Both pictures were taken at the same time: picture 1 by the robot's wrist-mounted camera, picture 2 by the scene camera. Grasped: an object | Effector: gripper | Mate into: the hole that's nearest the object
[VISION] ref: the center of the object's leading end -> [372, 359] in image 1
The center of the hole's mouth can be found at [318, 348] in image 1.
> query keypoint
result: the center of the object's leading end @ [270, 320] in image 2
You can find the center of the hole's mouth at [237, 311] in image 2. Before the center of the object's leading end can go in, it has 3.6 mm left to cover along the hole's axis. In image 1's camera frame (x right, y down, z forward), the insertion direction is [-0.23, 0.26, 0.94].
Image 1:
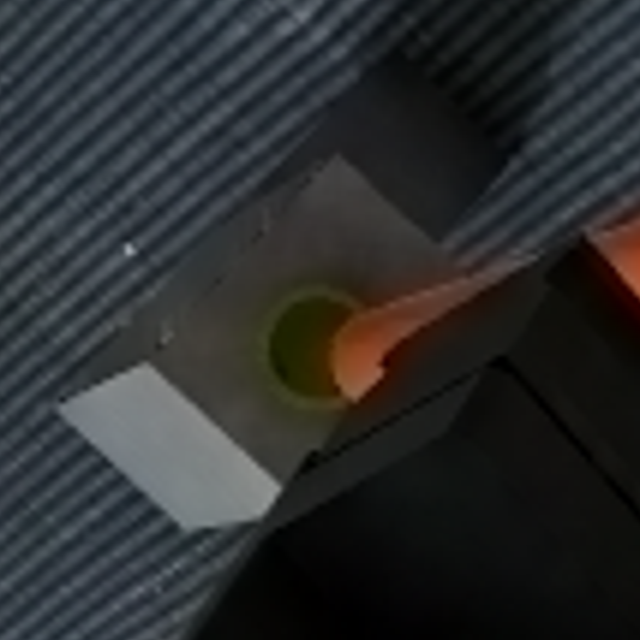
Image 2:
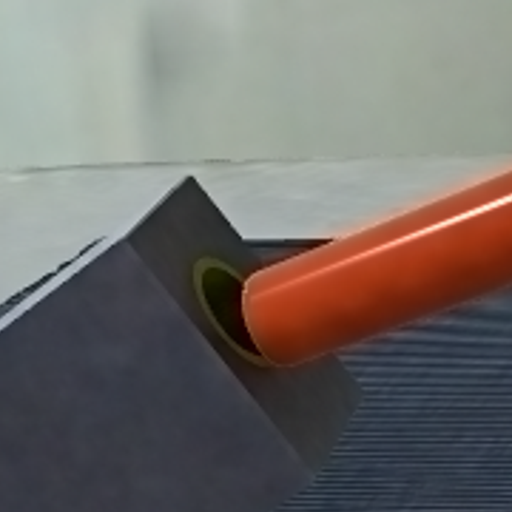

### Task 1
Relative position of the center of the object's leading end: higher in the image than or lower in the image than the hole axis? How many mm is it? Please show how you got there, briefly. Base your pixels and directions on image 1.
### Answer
Leading end at [372, 359], hole at [318, 348]
Gap along the axis ≈ 3.6 mm
Pushed straight in, it lands at [364, 363]
Its miss has a component of 13.6 px down in the image
Scale that way ≈ 11.31 px/mm
Offset = 13.6 / 11.31 = 1.2 mm
=> 1.2 mm lower

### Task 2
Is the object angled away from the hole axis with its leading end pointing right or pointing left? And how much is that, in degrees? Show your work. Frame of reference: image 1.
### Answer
Leading end at [372, 359]
10 mm back along its center line: [423, 344]
If it were straight, that would be at [398, 350]
The difference has a component of 26.6 px right
At about 11.41 px/mm, that's 26.6 / 11.41 = 2.3 mm
Its tail end leans asin(2.3 / 10) = 13° that way, so its leading end points left
=> 13° left

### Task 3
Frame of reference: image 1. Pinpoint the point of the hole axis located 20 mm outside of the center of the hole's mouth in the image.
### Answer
[366, 329]

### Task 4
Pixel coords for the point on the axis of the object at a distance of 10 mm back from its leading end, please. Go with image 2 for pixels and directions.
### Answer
[370, 282]

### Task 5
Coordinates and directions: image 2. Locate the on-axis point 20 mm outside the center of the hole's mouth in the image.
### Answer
[417, 181]

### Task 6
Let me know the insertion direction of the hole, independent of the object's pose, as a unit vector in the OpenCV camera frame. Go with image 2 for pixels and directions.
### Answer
[-0.74, 0.53, 0.41]

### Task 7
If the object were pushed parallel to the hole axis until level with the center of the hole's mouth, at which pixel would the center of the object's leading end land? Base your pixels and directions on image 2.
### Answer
[238, 343]
